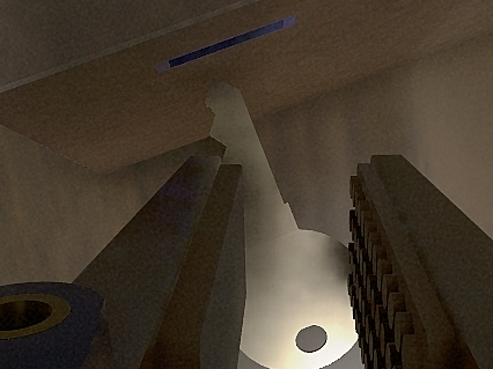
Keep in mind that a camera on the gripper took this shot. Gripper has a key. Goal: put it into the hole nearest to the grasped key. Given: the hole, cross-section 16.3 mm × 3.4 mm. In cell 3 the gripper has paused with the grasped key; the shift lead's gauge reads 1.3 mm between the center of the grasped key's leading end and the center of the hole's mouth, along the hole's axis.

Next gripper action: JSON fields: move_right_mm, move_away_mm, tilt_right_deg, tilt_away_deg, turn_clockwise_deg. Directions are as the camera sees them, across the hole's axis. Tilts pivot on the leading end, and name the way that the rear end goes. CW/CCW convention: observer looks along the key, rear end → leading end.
{"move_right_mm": 3.2, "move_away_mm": -9.6, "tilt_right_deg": 0, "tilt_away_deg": 0, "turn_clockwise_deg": 1}

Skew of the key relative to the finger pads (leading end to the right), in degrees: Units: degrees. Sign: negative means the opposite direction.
-20
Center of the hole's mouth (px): [226, 44]
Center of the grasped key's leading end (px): [214, 78]
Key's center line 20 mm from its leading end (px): [261, 205]
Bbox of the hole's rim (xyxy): [167, 19, 283, 67]
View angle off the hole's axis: 73°
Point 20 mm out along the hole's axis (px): [277, 183]
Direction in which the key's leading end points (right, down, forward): [-0.34, -0.94, -0.02]
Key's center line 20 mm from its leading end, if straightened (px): [261, 205]
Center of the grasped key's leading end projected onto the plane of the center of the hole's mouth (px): [211, 70]
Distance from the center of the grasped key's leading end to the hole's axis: 10 mm
